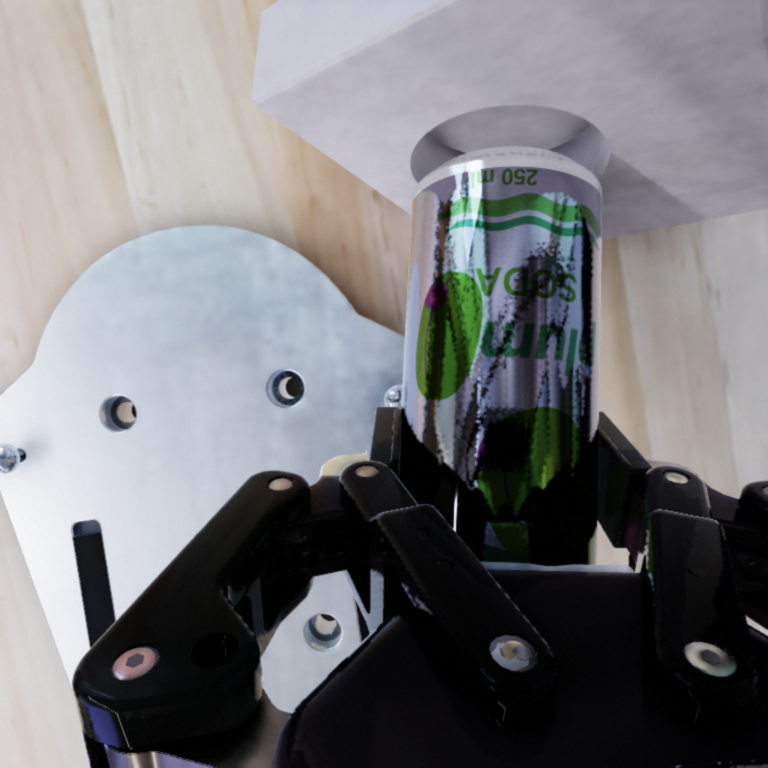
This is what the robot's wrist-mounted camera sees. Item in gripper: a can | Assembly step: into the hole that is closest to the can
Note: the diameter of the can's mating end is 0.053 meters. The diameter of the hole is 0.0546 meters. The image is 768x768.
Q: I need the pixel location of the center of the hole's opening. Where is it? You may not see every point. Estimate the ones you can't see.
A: (506, 167)

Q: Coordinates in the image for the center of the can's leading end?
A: (504, 184)

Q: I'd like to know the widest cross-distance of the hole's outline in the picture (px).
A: 200

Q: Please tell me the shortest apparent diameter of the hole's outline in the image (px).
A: 106

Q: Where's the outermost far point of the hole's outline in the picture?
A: (504, 211)

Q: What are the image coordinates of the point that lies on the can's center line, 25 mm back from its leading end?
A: (501, 268)

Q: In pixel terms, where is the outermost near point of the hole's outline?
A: (508, 105)

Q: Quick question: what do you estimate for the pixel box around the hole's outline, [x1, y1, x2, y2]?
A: [410, 104, 609, 211]

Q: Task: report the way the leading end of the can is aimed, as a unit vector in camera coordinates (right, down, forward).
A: [0.05, -0.99, 0.10]

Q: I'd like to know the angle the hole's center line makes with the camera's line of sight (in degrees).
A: 60

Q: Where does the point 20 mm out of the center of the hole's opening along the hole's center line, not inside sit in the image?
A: (503, 233)

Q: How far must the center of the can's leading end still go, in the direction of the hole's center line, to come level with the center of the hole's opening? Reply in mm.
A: 3.3 mm

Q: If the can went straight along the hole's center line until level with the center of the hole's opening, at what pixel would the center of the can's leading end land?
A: (504, 174)

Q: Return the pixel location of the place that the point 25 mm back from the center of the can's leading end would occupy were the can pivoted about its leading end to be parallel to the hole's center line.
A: (501, 267)

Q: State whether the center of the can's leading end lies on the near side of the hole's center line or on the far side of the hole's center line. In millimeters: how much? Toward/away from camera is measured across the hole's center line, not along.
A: 3.7 mm to the far side

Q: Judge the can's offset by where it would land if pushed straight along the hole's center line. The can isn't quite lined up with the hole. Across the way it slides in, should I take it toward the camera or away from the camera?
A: toward

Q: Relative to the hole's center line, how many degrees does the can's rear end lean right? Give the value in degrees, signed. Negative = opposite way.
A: 0

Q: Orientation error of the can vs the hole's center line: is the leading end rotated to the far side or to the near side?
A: Near side

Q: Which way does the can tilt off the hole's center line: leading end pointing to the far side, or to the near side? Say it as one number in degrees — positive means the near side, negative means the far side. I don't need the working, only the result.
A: 4
